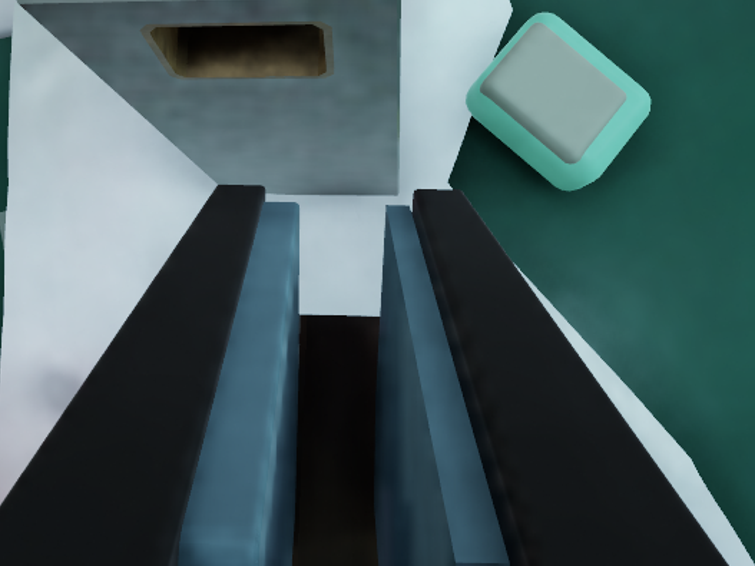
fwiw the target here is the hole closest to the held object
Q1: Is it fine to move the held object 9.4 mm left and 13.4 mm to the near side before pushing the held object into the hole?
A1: No. Roll the held object 17° counterclockwise, as seen from its rear end. Then make that move, and slide it straight in.

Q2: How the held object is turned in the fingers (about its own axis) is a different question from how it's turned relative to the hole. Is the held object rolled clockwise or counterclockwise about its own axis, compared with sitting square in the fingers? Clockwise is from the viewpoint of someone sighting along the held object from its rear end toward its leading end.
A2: clockwise

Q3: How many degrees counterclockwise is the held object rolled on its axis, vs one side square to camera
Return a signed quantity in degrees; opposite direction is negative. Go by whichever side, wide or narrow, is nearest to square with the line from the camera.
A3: -13

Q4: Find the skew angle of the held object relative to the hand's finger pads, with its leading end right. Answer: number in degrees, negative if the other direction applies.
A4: 0
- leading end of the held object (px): [338, 316]
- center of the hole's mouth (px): [243, 53]
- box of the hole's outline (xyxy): [137, 24, 334, 77]
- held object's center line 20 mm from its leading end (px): [335, 531]
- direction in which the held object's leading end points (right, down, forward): [0.02, -0.99, 0.16]

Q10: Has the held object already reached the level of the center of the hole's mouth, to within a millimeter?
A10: no
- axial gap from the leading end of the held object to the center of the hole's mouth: 21.2 mm
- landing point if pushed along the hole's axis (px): [343, 107]
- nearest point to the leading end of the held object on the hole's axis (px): [231, 306]
